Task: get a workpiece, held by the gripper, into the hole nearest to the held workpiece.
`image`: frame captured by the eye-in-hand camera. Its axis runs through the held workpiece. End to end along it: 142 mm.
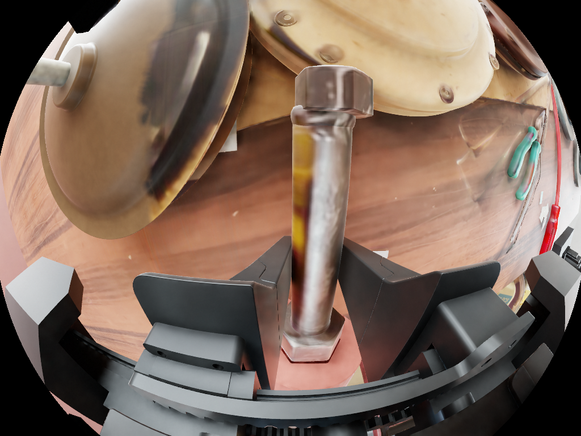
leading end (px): [308, 338]
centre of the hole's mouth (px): [307, 339]
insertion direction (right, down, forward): [-0.07, 0.95, 0.31]
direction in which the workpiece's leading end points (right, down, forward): [0.00, 0.93, 0.37]
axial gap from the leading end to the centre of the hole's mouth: 2.2 mm
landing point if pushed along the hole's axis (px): [308, 340]
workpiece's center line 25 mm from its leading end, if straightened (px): [313, 312]

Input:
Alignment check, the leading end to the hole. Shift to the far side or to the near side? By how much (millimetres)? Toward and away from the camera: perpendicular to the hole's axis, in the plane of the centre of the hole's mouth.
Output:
0.2 mm to the far side

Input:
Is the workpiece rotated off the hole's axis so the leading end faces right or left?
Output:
right

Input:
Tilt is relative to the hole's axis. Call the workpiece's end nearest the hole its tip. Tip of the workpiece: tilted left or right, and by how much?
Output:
Right by 3°

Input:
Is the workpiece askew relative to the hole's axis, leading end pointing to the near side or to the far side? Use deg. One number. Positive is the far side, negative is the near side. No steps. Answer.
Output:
4

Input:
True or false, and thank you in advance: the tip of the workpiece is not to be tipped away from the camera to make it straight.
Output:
True
